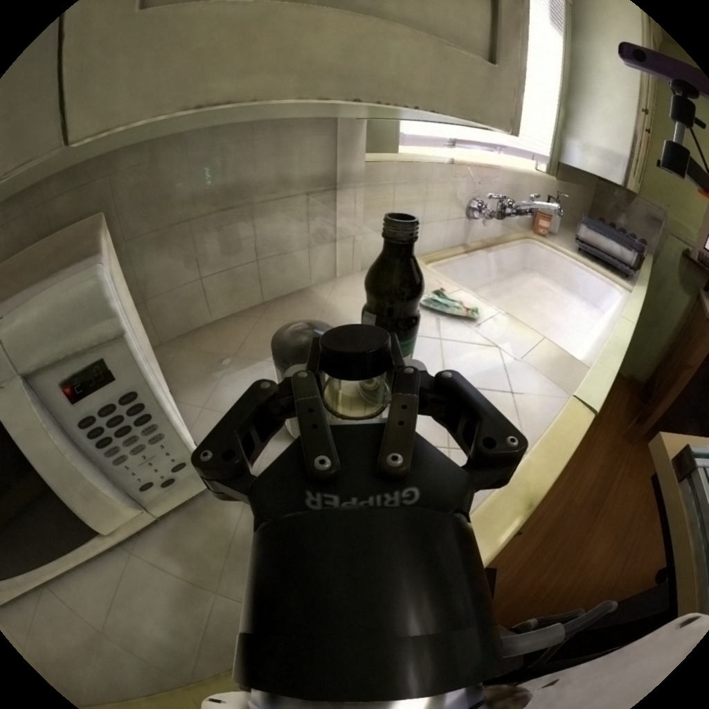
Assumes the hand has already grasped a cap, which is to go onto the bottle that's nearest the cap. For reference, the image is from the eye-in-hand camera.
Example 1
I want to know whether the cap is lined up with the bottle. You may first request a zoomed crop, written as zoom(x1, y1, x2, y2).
zoom(290, 320, 410, 440)
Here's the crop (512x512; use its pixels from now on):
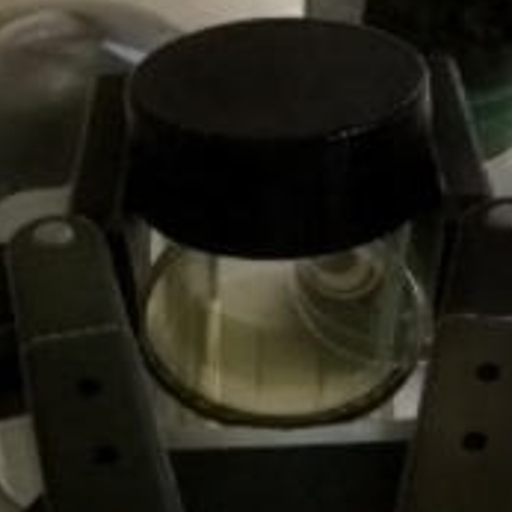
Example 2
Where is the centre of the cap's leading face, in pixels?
(281,180)
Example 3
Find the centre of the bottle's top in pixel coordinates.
(283,243)
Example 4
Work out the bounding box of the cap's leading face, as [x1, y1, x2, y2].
[132, 113, 433, 262]
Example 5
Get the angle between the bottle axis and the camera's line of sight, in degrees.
45
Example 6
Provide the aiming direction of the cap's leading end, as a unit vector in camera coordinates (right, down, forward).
[0.04, 0.88, 0.47]
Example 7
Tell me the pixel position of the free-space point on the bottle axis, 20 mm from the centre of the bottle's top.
(288,135)
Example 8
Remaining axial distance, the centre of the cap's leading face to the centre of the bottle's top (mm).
12.0 mm
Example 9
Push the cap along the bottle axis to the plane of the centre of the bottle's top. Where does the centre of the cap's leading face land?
(279,243)
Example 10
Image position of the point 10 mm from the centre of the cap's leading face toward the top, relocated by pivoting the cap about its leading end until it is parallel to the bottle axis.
(284,123)
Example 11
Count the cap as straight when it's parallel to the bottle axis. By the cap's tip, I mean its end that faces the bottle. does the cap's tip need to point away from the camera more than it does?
yes
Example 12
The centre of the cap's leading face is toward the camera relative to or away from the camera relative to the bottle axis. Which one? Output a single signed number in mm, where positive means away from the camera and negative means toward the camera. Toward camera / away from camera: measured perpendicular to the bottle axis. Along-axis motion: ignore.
0.1
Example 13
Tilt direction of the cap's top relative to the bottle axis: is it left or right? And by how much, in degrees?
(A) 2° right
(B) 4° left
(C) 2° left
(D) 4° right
B
